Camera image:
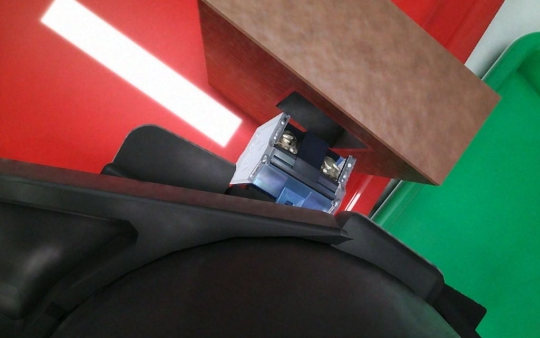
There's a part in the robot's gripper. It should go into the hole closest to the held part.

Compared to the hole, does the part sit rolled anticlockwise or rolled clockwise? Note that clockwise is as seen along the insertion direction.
Clockwise

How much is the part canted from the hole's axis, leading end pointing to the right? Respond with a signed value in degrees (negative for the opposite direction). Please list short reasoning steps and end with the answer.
Leading end at (302, 142)
20 mm back along its center line: (276, 192)
If it were straight, that would be at (269, 188)
The difference has a component of 7.9 px to the right
At about 2.94 px/mm, that's 7.9 / 2.94 = 2.7 mm
Its back end leans asin(2.7 / 20) = 8° that way, so its leading end points to the left
=> -8

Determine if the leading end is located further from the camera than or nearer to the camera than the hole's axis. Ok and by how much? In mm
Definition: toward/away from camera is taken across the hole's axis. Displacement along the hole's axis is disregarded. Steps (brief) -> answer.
Leading end at (302, 142), hole at (316, 124)
Gap along the axis ≈ 8.6 mm
Pushed straight in, it lands at (317, 122)
Its miss has a component of 2.6 px nearer to the camera
Scale that way ≈ 0.62 px/mm
Offset = 2.6 / 0.62 = 4.2 mm
=> Nearer, 4.2 mm

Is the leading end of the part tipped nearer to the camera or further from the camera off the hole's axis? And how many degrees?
Further, 9 degrees

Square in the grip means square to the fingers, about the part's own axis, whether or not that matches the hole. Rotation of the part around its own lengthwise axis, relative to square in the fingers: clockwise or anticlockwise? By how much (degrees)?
Clockwise, 7 degrees

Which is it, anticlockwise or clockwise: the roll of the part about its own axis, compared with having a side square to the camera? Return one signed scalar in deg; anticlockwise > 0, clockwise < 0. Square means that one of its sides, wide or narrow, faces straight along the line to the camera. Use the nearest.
-16
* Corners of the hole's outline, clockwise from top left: (274, 105), (295, 90), (370, 148), (331, 148)
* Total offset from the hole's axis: 4.1 mm
